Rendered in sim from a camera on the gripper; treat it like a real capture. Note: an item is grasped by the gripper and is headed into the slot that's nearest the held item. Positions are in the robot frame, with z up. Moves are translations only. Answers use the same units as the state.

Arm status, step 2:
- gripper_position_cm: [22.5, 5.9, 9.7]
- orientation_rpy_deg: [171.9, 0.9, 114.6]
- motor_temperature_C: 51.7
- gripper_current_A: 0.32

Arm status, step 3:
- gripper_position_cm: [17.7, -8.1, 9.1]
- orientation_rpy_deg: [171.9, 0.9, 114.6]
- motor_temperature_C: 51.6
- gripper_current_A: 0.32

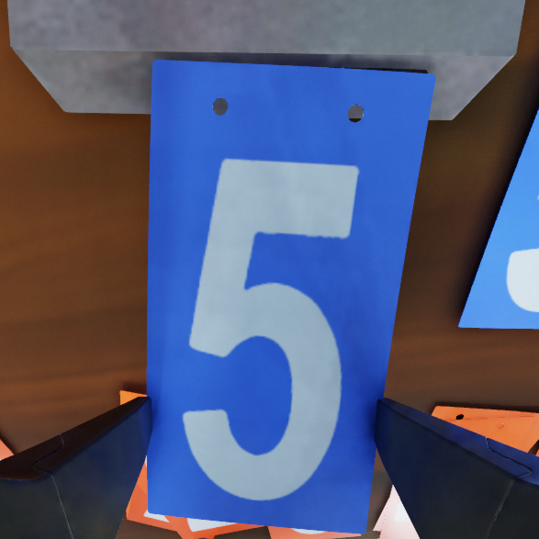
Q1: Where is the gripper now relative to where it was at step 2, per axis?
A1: [-4.8, -14.0, -0.6]
